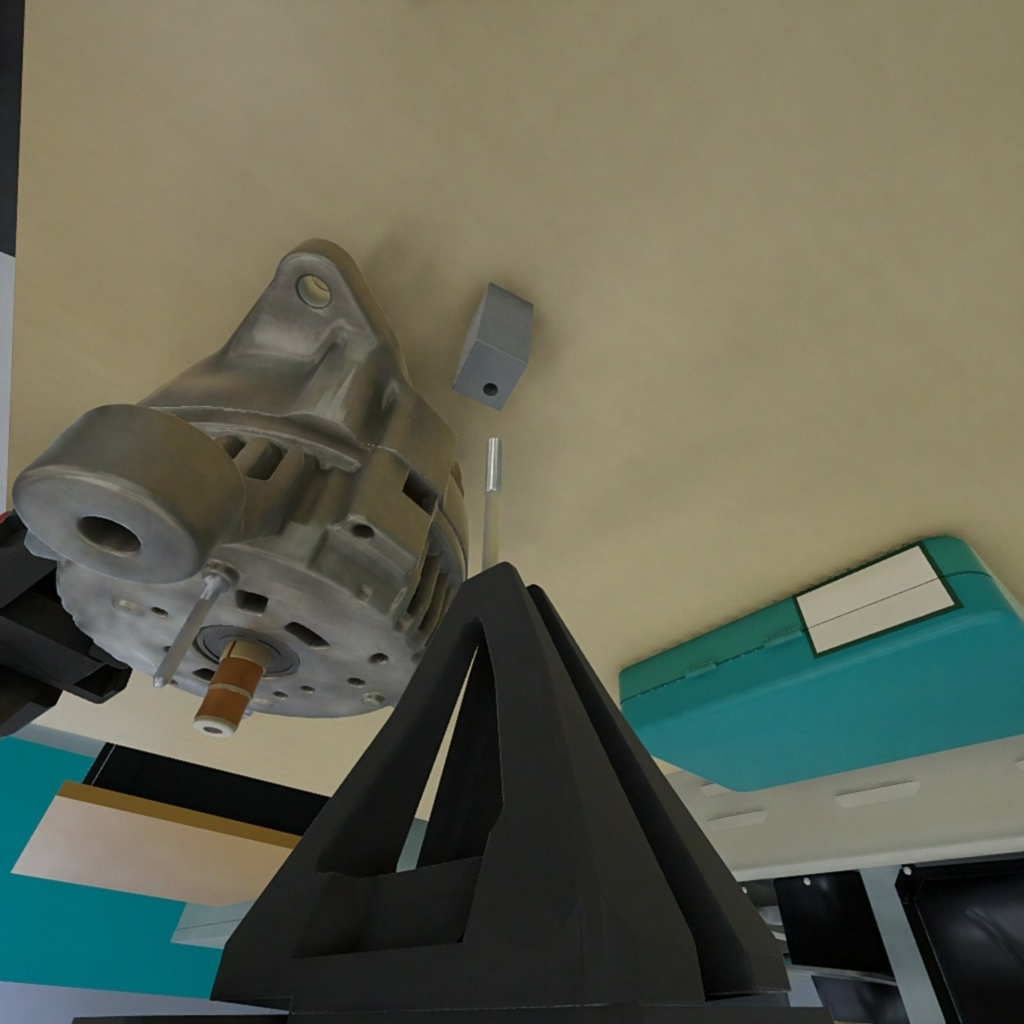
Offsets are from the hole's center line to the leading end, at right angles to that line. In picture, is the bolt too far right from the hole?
Yes
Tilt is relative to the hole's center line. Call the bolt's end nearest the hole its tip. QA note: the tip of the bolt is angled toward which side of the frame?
Left
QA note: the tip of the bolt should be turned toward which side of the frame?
Right
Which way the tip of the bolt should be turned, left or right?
It should be turned to the right.
